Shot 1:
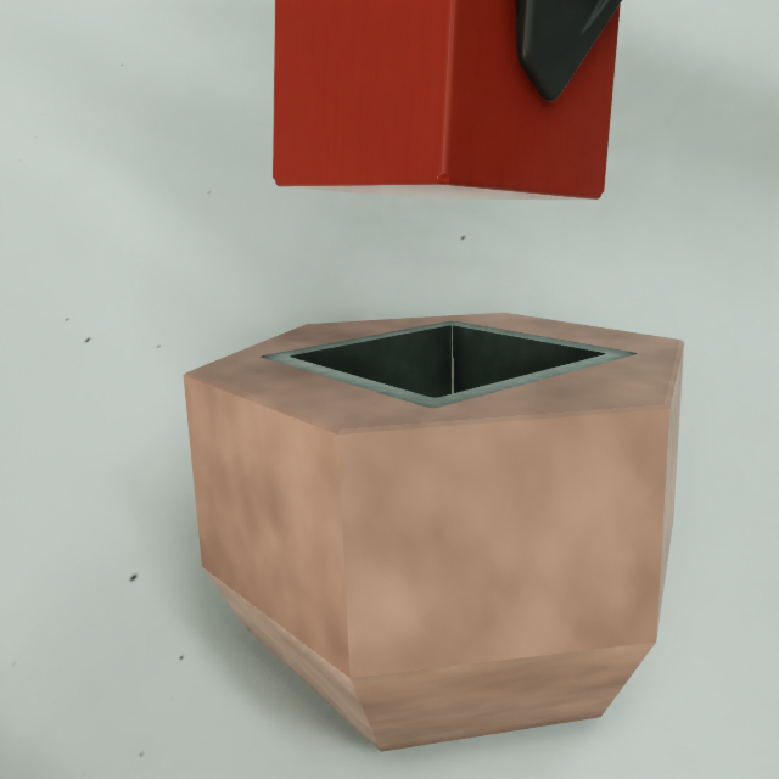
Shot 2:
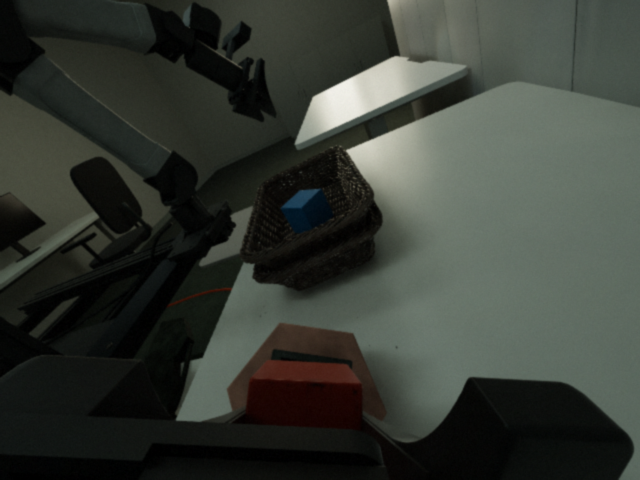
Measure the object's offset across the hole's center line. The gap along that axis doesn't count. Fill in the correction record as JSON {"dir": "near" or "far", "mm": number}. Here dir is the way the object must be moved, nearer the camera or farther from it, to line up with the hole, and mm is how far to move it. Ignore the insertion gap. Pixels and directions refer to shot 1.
{"dir": "far", "mm": 2.4}
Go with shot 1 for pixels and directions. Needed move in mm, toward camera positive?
-2.4 mm
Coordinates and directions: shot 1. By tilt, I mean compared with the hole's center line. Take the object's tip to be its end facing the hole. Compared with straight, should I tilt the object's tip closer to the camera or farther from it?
Farther from the camera.
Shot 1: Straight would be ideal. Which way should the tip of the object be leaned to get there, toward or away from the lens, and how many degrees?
Away from the lens, 4°
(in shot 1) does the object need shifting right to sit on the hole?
yes
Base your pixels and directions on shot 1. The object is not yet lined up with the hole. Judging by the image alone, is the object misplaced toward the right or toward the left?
Toward the left
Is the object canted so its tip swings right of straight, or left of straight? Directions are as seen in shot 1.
Left
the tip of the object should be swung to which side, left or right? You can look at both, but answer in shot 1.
right
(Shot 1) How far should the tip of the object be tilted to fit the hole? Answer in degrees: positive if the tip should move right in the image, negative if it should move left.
+4°
